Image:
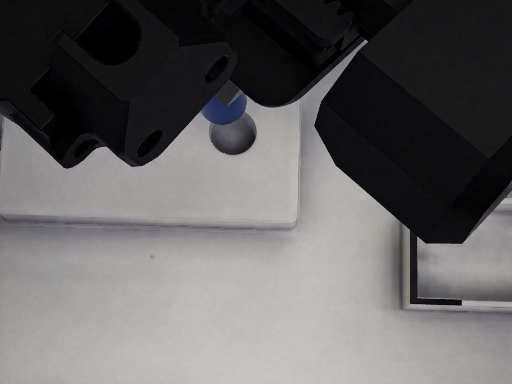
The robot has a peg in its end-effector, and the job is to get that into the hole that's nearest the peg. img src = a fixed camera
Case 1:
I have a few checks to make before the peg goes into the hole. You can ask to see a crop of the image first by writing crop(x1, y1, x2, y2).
crop(150, 50, 280, 180)
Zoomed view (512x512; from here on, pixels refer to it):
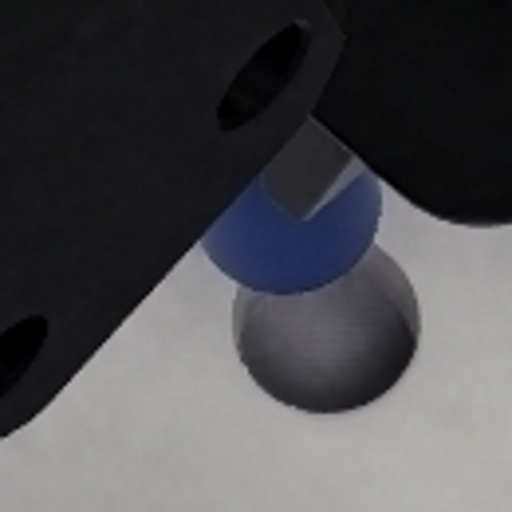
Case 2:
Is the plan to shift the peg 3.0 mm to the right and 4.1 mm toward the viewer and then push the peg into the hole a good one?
No. Swing the peg's back end 5 degrees to the right, pivoting on its lower end. Then make that move, and guide it straight in.
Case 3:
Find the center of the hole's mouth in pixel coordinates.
[325, 321]
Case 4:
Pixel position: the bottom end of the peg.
[286, 203]
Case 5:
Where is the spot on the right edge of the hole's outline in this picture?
[419, 318]
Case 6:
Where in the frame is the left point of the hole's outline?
[231, 325]
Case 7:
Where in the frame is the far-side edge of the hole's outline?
[322, 231]
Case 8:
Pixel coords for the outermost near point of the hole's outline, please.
[329, 412]
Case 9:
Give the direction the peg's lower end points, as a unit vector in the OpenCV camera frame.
[0.07, 0.21, 0.97]
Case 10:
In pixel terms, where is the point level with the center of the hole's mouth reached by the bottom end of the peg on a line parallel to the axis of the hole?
[290, 278]
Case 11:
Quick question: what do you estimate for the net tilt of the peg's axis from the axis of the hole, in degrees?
5 degrees
